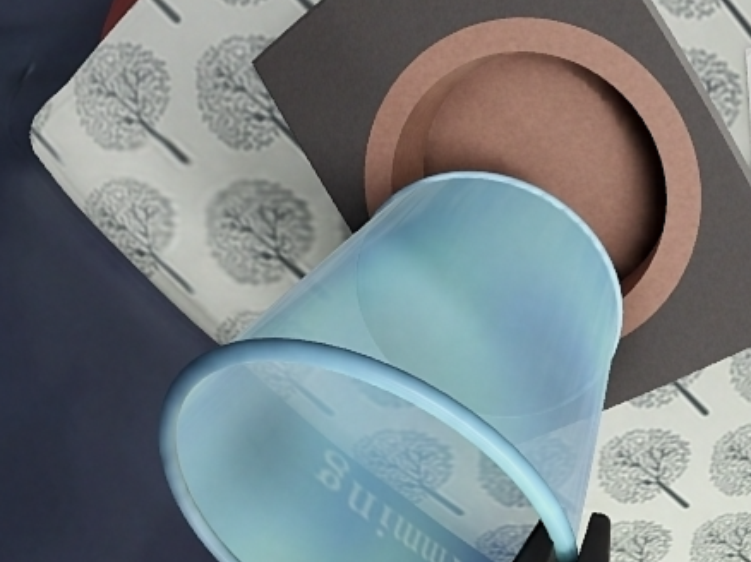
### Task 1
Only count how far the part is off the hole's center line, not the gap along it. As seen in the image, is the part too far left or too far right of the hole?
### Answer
Too far left

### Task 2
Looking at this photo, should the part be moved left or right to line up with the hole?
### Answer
It should be moved right.

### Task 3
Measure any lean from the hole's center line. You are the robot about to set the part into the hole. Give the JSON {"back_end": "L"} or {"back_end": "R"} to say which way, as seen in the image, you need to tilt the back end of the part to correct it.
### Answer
{"back_end": "L"}

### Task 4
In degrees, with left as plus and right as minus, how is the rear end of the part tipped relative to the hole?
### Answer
-3.0°

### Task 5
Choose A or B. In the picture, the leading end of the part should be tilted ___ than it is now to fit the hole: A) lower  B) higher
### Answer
A

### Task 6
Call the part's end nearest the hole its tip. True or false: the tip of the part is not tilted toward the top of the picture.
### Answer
False

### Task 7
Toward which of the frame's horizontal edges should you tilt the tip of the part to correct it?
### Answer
Toward the bottom edge

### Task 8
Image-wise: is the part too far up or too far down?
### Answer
Too far down

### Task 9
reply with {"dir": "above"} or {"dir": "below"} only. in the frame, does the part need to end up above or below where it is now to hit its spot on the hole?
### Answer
{"dir": "above"}

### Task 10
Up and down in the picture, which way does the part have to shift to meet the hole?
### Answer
Up
